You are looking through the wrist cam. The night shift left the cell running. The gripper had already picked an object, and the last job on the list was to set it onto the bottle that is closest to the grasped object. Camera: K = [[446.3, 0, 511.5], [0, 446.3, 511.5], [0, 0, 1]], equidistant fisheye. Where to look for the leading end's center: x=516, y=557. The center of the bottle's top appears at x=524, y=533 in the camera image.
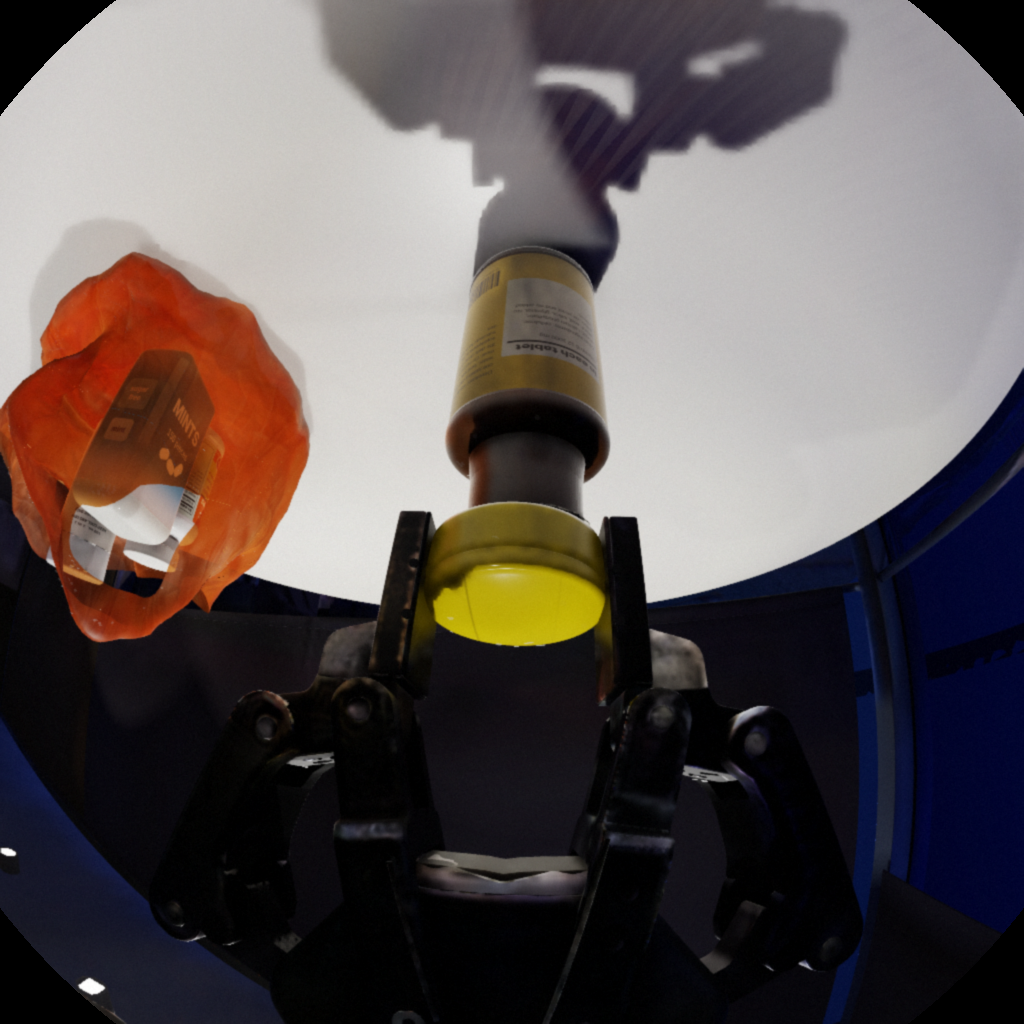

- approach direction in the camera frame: [0.04, -0.90, 0.43]
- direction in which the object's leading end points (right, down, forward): [0.04, -0.78, 0.62]
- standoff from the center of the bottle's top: 12.8 mm
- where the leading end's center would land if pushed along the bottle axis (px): x=518, y=507
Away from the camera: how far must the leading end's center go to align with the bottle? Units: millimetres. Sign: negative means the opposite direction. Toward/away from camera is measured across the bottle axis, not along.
16.1
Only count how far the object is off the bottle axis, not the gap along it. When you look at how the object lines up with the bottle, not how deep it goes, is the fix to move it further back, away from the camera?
Yes
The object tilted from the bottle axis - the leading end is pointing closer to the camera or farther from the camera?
farther
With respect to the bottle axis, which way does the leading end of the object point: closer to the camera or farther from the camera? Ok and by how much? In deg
farther, 13°
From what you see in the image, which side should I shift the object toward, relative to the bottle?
The right
